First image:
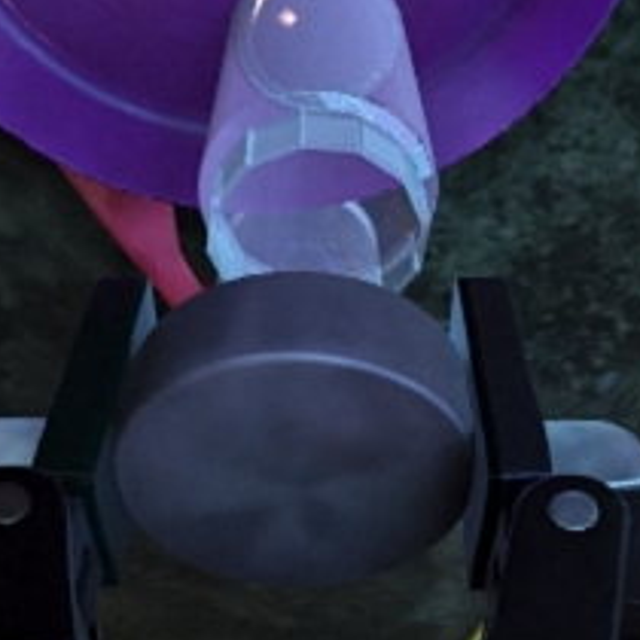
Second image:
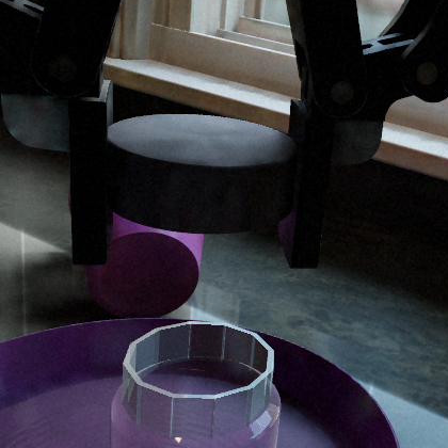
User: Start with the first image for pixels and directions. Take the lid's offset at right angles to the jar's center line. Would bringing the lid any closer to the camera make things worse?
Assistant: Yes
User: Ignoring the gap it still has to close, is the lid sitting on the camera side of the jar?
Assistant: Yes
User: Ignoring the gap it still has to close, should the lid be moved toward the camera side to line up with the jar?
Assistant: No
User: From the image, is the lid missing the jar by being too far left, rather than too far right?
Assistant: Yes
